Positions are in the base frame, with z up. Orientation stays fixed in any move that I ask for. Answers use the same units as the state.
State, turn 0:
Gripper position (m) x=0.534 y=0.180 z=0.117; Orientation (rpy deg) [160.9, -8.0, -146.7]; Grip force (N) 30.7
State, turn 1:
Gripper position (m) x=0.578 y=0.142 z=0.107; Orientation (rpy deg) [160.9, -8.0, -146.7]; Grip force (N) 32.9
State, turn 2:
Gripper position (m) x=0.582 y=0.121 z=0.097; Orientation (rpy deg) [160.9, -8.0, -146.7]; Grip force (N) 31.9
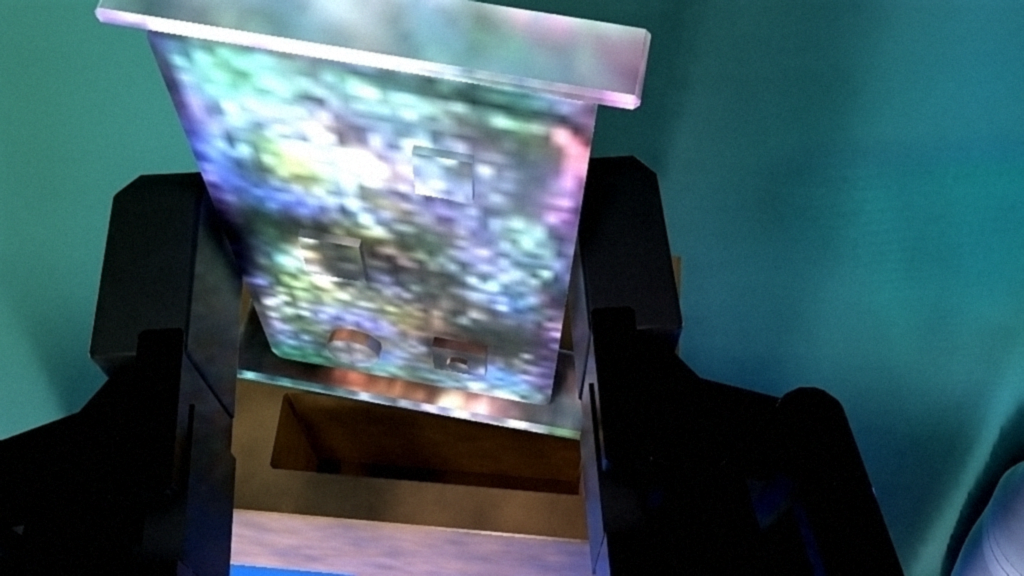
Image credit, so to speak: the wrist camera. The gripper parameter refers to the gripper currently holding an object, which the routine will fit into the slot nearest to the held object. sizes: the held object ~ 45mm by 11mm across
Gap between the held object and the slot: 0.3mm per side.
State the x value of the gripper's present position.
0.582
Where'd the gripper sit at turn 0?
x=0.534 y=0.180 z=0.117
